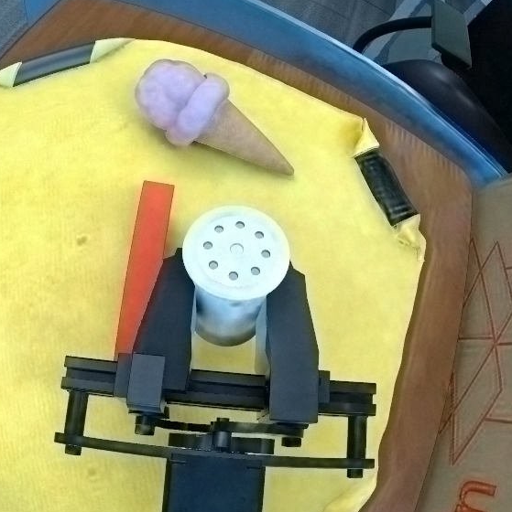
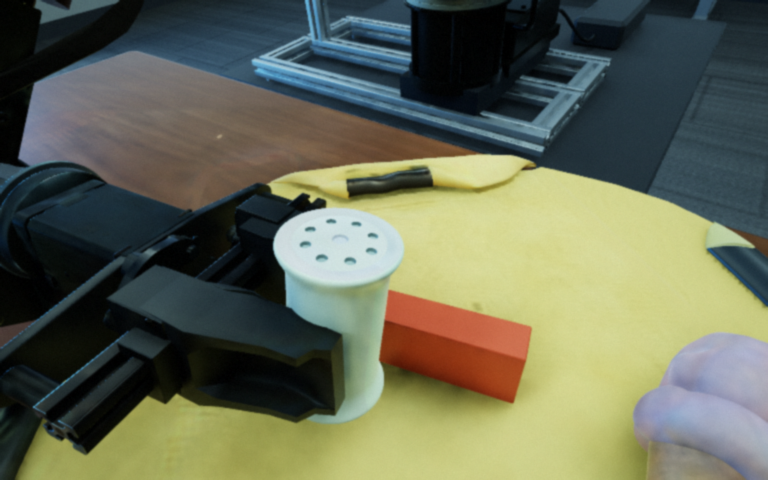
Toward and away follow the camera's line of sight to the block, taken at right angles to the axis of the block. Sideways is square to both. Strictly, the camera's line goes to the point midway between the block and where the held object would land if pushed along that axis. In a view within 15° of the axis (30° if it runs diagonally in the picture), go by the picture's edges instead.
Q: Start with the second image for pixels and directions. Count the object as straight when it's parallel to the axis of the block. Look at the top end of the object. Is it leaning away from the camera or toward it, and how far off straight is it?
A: Away from the camera, 6 degrees
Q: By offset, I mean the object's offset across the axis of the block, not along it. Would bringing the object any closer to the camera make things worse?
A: Yes
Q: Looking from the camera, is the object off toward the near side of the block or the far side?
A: Near side
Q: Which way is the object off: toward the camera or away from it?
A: Toward the camera, 24.4 mm.
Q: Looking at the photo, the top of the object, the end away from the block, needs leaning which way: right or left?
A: left
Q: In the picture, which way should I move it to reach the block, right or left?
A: right
